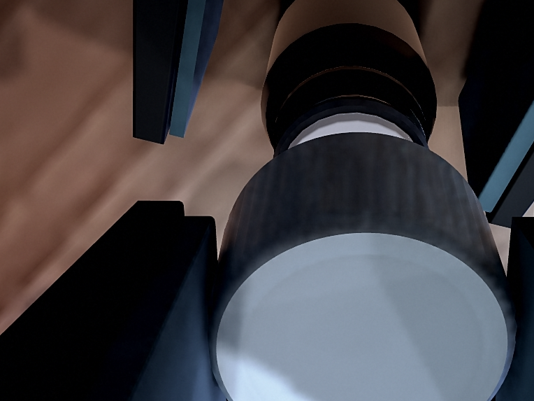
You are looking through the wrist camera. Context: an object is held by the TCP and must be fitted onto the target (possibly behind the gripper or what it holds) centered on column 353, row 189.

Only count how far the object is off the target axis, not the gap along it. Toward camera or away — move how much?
1.6 mm toward the camera.
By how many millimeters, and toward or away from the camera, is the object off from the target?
1.6 mm away from the camera.
